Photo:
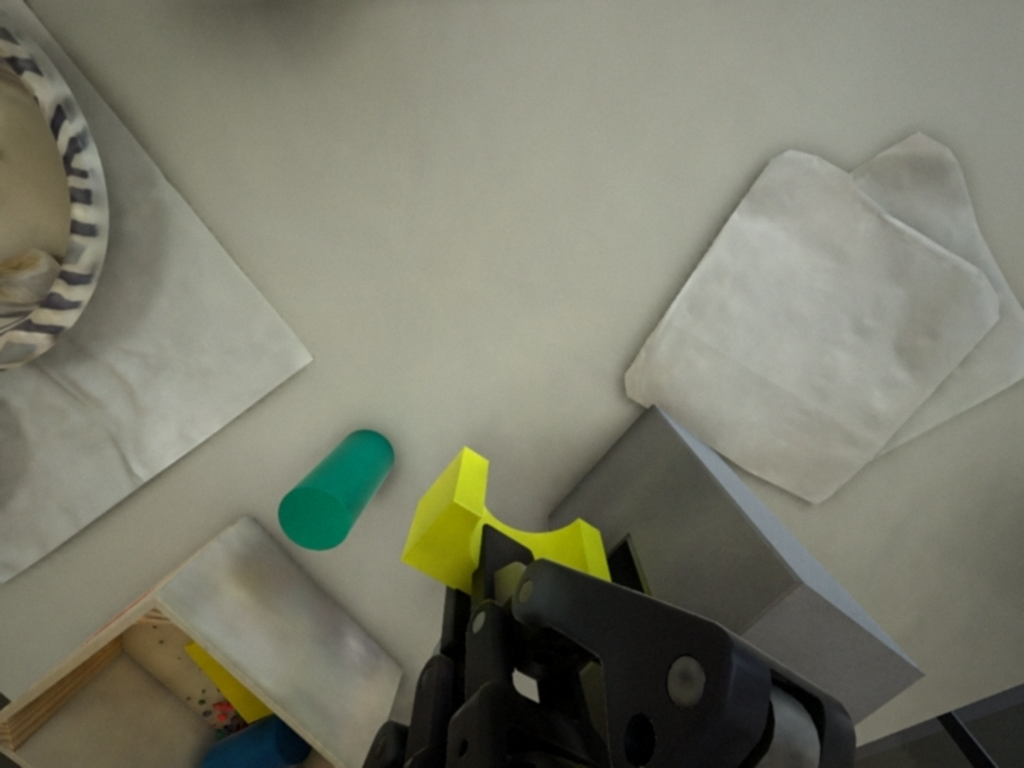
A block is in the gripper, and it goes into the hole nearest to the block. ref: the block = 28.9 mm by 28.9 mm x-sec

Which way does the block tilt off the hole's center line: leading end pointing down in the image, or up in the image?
up
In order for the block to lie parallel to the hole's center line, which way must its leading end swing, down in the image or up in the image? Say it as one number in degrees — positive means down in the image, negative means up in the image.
4
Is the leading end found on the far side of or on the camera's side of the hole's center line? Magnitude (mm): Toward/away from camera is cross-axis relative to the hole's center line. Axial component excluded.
far side, 8.0 mm
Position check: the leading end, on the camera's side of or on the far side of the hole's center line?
far side
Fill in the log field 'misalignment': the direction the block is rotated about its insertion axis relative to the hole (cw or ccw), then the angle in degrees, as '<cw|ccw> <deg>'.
cw 5
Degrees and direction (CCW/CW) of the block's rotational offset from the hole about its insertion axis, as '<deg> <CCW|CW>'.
5 CW
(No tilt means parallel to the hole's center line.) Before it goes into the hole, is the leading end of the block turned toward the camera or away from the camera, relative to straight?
away
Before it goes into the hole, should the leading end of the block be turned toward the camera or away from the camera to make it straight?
toward
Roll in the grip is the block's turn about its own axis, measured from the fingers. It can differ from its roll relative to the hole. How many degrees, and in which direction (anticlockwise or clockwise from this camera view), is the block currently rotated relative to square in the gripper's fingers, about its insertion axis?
7°, clockwise
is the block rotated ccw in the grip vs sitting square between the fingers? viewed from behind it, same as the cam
no
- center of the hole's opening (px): [604, 601]
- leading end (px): [578, 584]
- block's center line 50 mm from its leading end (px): [461, 515]
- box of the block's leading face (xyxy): [550, 530, 614, 644]
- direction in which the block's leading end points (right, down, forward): [0.80, 0.55, 0.23]
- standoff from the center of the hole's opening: 6.7 mm
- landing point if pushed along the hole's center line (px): [593, 594]
